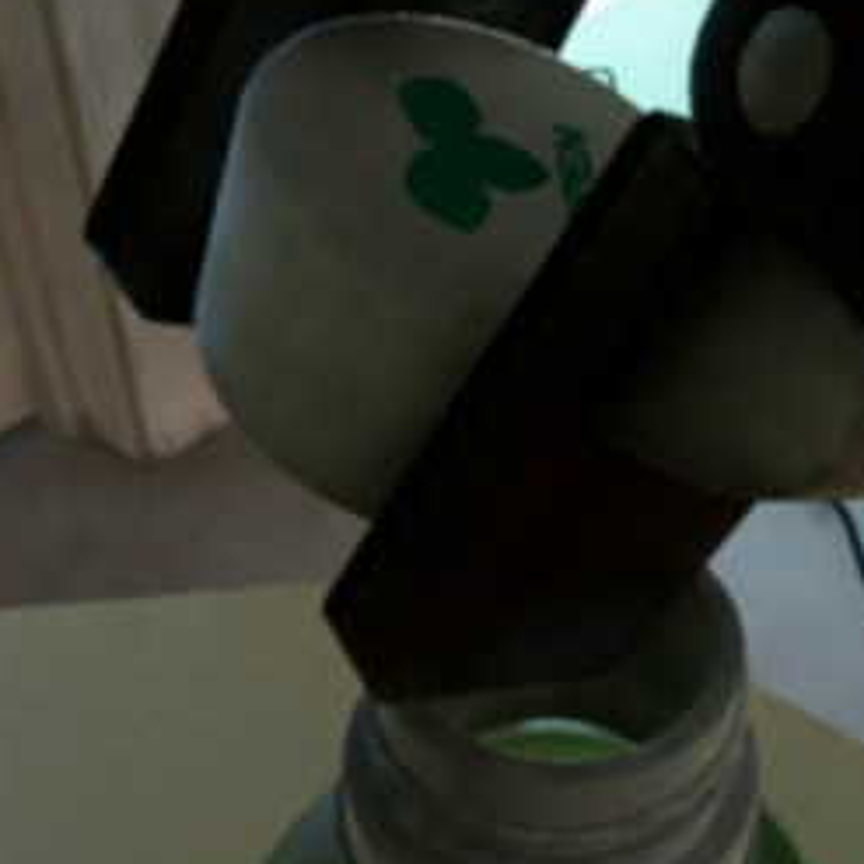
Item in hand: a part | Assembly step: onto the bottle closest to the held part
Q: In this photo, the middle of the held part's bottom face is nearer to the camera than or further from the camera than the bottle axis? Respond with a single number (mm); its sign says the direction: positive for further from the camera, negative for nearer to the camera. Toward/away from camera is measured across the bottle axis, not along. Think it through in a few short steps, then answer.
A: Bottom at (429, 381), bottle at (560, 635)
Gap along the axis ≈ 12.7 mm
Pushed straight on, it lands at (436, 521)
Its miss has a component of 113.0 px further from the camera
Scale that way ≈ 10.52 px/mm
Offset = 113.0 / 10.52 = 10.7 mm
Final answer: 10.7

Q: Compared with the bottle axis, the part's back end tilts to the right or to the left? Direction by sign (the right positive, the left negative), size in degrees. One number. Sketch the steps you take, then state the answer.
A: Bottom at (429, 381)
10 mm back along its center line: (471, 261)
If it were straight, that would be at (423, 252)
The difference has a component of 48.7 px to the right
At about 16.76 px/mm, that's 48.7 / 16.76 = 2.9 mm
Its back end leans asin(2.9 / 10) = 17° that way, so its bottom points to the left
Final answer: 17

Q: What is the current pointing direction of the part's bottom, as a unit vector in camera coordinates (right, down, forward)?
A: [-0.39, 0.58, 0.71]

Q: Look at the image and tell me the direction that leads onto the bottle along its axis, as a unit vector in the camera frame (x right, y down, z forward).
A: [-0.11, 0.62, 0.78]

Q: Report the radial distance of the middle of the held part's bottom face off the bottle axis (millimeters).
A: 13.7 mm
